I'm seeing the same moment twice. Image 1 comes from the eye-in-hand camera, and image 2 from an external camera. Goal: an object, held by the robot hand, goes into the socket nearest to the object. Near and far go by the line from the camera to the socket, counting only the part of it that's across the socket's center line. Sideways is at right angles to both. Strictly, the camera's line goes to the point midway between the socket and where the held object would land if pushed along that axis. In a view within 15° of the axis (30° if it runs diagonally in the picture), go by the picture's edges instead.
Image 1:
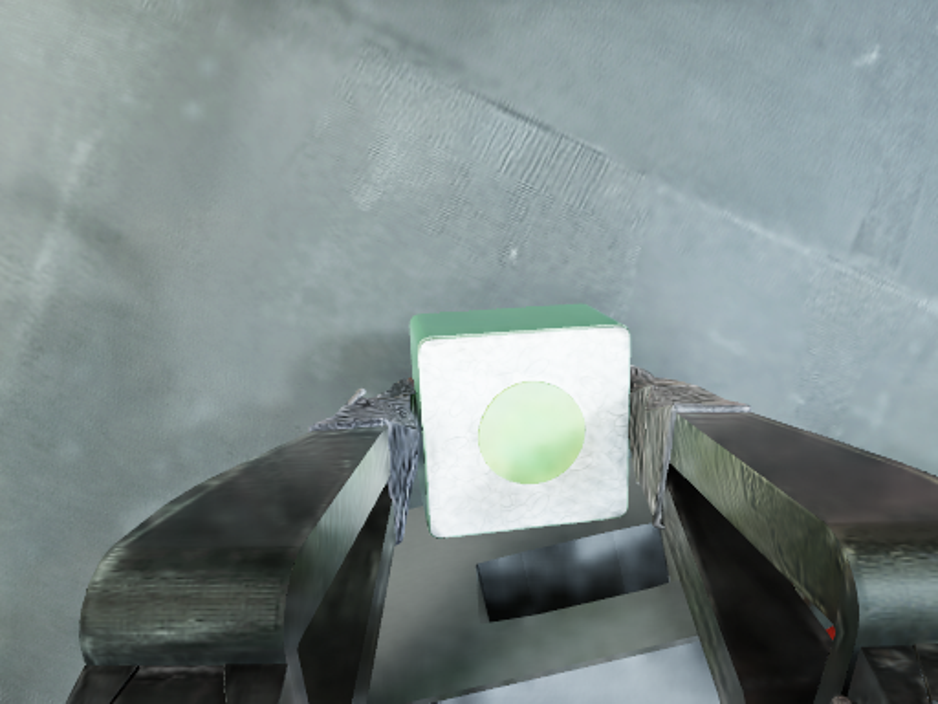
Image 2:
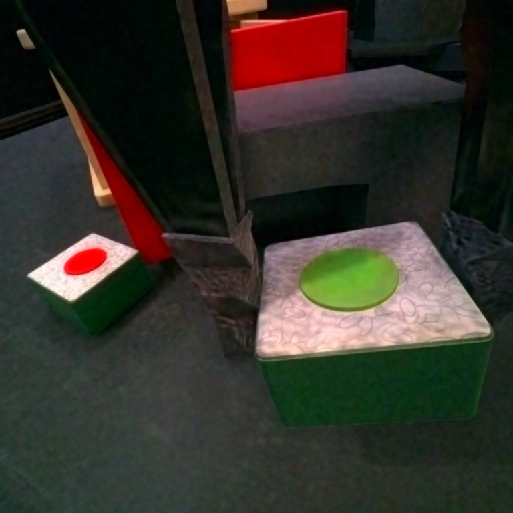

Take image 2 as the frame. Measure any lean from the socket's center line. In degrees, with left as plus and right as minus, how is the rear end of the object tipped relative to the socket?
+8°
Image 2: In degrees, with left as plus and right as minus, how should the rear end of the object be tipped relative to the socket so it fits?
-8°
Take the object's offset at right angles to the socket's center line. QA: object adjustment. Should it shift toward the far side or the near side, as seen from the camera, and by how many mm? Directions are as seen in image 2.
Near side, 6.1 mm
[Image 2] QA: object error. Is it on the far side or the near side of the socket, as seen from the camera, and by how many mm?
Far side, 6.1 mm
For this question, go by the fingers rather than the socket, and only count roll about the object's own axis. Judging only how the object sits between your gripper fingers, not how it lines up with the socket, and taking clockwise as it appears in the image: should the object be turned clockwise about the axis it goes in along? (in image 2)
Yes
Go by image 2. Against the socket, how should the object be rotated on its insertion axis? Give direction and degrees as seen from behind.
Clockwise 6°
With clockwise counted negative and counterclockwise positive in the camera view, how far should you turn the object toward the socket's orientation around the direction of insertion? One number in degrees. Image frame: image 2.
-6°
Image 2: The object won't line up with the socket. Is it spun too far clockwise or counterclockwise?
It's spun 6° too far counterclockwise.
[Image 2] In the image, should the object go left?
Yes
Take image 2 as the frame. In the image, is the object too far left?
No
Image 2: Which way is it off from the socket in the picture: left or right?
Right
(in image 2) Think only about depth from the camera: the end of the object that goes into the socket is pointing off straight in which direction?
Away from the camera
